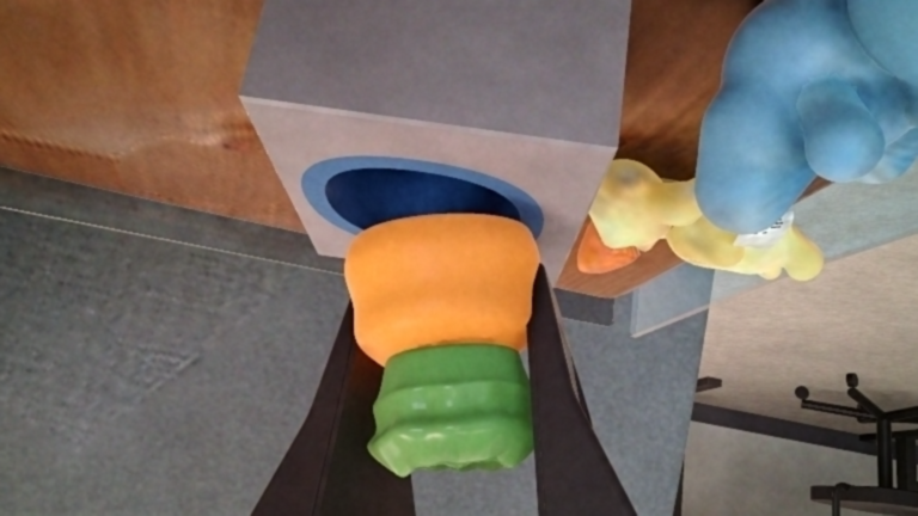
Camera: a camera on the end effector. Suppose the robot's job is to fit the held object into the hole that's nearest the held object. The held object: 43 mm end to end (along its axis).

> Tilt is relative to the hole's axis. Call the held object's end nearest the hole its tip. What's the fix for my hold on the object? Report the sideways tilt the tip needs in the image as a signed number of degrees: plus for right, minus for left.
12°
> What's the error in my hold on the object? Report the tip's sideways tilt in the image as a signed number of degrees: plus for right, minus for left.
-12°
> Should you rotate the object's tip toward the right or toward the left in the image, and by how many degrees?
Toward the right, 12°
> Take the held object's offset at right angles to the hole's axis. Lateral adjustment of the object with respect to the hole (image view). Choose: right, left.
Left
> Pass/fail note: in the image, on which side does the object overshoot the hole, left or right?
Right
